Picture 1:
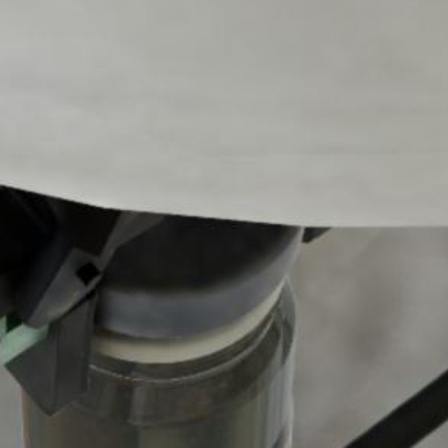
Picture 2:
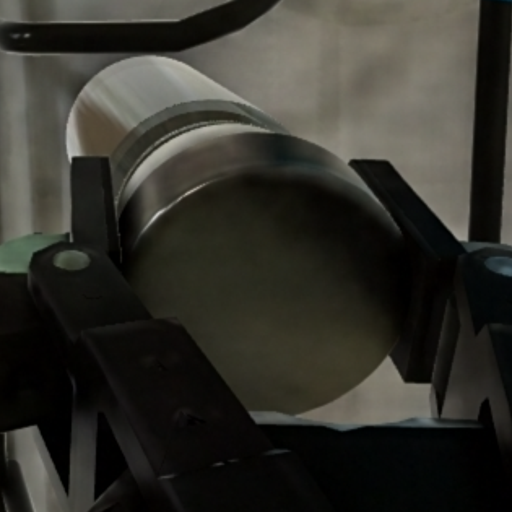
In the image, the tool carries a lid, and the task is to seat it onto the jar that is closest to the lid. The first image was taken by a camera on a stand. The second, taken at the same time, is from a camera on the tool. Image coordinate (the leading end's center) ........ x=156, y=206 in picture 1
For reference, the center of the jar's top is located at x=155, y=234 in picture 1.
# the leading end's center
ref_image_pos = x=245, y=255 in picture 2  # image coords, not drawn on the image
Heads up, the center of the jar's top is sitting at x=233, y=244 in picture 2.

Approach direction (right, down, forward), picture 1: [0.03, 0.59, 0.81]
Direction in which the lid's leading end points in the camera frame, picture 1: [-0.04, 0.45, 0.89]
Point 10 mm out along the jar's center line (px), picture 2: x=248, y=264
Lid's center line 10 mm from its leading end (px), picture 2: x=258, y=288
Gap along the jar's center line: 6.3 mm
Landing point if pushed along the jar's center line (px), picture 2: x=235, y=243
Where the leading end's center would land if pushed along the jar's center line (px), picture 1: x=157, y=232
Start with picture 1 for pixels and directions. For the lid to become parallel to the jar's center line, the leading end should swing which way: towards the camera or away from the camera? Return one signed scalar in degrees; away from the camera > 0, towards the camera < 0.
-9
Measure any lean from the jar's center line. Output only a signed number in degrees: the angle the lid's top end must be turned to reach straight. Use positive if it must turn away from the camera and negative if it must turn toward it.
9
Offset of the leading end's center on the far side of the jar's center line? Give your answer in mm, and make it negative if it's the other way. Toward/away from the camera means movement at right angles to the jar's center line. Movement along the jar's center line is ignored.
+0.3
